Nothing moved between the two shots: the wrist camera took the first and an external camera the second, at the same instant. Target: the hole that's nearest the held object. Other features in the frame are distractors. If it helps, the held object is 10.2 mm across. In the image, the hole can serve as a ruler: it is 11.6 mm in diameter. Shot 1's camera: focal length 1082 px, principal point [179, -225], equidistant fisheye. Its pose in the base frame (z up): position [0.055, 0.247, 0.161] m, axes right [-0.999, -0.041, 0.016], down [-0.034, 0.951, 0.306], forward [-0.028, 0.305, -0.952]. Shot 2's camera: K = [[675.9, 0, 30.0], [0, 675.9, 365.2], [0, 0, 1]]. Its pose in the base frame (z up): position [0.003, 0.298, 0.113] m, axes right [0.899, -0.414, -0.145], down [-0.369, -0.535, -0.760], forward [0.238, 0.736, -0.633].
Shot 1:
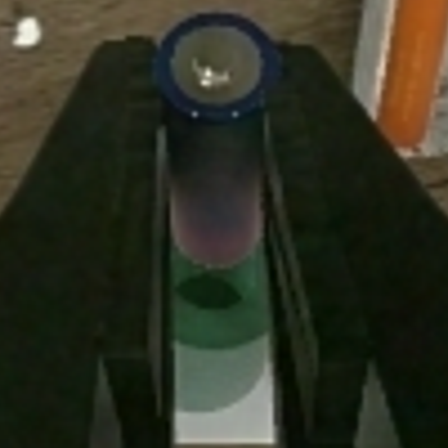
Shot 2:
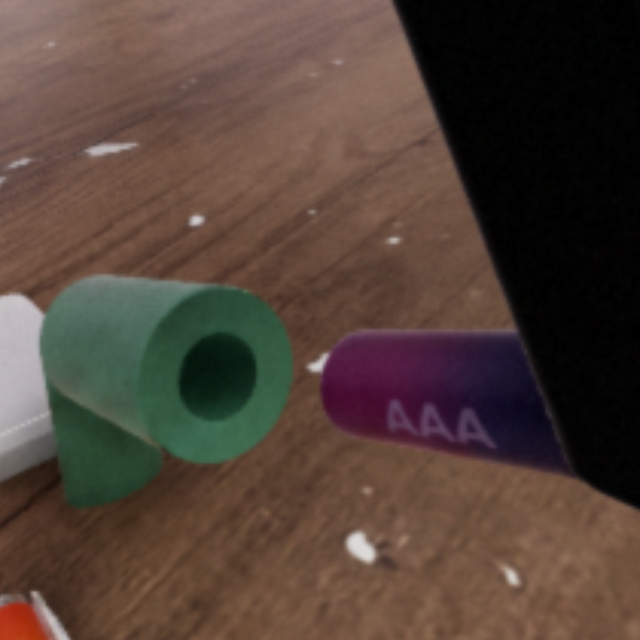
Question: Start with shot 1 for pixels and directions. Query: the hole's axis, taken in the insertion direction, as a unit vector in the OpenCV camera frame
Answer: [-0.04, 0.73, 0.68]
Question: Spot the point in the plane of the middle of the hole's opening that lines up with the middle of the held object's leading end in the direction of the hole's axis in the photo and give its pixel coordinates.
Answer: [204, 293]
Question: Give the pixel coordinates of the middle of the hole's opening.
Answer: [212, 270]
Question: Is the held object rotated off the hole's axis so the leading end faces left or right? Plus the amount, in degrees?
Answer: right, 3°
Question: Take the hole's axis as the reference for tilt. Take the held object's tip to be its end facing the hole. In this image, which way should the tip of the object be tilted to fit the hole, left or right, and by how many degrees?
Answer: Left, 3 degrees
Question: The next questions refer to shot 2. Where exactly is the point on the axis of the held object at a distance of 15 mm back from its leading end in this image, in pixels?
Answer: [517, 398]
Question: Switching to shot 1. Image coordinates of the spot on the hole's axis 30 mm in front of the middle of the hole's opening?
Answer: [231, 176]
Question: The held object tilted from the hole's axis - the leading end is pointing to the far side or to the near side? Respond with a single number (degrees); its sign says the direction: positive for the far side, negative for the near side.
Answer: +6
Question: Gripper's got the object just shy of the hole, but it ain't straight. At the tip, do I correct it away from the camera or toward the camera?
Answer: Toward
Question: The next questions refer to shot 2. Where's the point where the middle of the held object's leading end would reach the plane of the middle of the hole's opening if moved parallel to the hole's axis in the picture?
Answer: [219, 350]
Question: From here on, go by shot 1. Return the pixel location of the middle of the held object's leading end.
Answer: [217, 228]
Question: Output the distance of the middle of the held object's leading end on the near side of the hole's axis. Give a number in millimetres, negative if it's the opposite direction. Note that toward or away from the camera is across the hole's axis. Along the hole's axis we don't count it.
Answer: +3
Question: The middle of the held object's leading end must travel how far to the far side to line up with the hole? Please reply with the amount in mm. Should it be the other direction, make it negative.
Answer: +3
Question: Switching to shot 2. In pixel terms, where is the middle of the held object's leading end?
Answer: [356, 384]
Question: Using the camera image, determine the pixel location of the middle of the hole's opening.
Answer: [218, 377]
